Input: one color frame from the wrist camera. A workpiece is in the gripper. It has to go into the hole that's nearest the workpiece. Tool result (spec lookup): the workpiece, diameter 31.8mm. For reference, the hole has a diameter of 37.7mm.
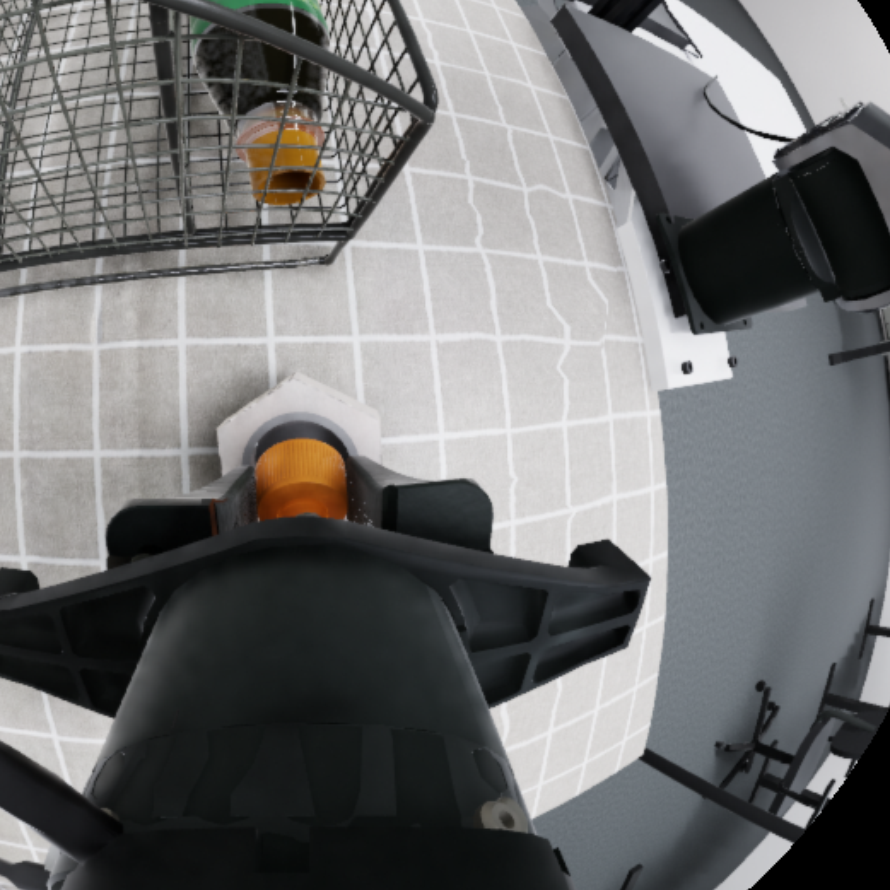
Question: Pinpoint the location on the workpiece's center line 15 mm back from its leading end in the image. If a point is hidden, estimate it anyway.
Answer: [302, 503]
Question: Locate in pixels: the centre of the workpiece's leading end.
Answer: [300, 472]
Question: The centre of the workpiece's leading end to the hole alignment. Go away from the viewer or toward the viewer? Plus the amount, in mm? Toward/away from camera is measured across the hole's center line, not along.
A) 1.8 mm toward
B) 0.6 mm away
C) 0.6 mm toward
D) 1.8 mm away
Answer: D
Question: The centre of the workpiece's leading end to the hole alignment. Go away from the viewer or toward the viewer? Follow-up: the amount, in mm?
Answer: away, 1.8 mm
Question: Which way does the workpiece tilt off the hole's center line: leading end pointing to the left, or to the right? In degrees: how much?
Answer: left, 12°
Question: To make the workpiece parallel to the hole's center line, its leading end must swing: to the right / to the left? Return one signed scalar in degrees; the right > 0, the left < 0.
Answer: +12
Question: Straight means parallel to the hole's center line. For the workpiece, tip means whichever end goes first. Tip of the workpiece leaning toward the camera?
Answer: Yes
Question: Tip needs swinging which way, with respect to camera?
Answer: Away from the camera.
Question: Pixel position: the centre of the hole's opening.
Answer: [300, 470]
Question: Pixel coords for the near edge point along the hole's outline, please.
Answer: [312, 422]
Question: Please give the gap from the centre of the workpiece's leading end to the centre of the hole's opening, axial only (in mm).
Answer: 7.2 mm
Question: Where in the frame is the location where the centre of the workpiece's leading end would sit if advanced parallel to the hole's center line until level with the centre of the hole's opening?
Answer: [301, 465]
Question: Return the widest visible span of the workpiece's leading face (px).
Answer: 90 px
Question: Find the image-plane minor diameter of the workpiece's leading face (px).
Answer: 65 px
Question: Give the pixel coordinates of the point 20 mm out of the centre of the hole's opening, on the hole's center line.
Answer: [295, 490]
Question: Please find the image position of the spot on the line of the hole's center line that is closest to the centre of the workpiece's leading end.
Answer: [298, 477]
